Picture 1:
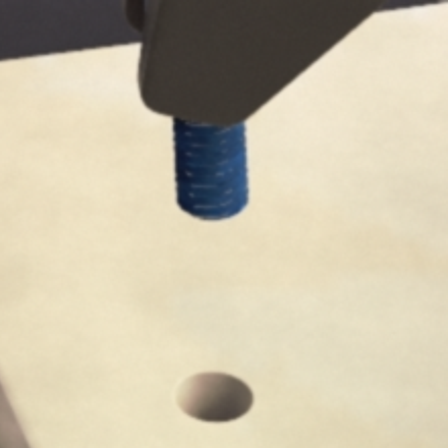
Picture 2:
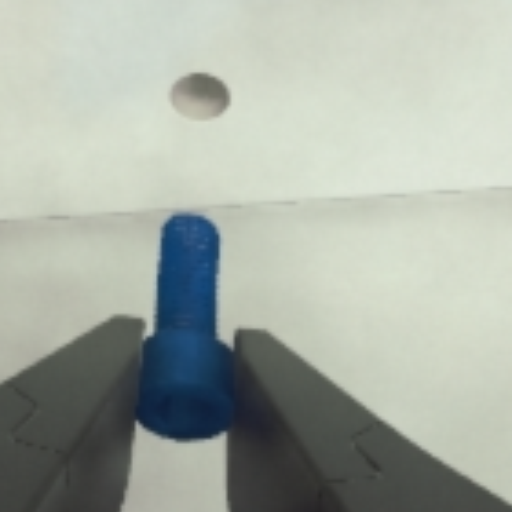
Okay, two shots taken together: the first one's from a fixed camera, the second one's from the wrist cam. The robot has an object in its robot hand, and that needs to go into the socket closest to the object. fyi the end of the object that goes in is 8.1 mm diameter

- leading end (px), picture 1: (212, 201)
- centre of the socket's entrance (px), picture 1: (213, 395)
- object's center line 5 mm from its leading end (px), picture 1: (211, 163)
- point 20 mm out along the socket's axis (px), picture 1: (224, 257)
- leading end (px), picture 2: (190, 232)
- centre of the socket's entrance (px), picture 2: (199, 98)
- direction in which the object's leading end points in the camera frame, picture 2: [0.06, -0.63, 0.78]
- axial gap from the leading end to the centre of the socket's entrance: 27.6 mm
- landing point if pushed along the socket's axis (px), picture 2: (198, 107)
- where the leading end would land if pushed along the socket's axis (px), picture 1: (198, 396)

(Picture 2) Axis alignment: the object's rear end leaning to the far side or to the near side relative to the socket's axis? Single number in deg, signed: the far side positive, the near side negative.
5.5

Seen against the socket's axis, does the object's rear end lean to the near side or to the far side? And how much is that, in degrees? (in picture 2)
5.5° to the far side

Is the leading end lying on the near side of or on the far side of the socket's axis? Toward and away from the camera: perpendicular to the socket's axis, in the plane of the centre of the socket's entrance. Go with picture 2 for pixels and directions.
far side
